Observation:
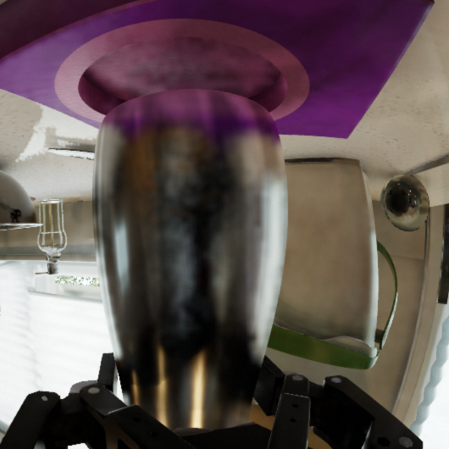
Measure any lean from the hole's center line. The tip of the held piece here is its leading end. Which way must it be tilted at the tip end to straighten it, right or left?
right

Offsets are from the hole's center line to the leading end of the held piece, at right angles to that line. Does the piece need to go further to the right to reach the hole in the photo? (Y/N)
N

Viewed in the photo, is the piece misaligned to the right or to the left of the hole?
Right

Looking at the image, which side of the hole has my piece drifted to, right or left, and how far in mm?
Right, 0.8 mm

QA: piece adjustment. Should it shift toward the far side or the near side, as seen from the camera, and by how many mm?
Near side, 12.3 mm

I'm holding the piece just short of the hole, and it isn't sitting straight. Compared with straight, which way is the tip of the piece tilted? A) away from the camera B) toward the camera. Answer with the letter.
B
